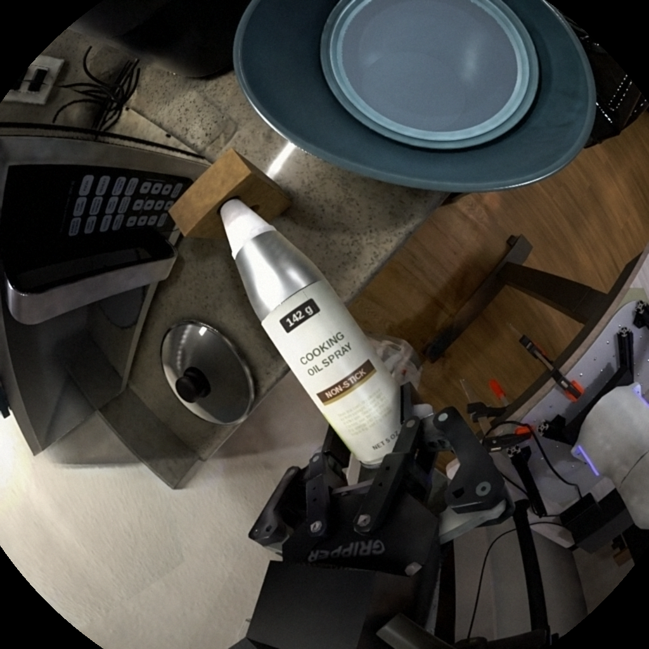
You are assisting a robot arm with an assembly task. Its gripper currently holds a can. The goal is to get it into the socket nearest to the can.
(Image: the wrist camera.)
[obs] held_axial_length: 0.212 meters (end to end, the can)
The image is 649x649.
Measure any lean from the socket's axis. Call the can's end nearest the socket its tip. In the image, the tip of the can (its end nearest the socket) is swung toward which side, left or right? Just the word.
right

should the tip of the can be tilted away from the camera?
no

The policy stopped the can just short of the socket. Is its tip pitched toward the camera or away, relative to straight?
Its tip is pitched away from the camera.

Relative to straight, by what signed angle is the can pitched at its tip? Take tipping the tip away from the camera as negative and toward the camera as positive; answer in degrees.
-9°

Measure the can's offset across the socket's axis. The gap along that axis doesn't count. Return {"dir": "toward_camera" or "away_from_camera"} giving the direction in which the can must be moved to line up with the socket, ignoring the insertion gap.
{"dir": "away_from_camera"}
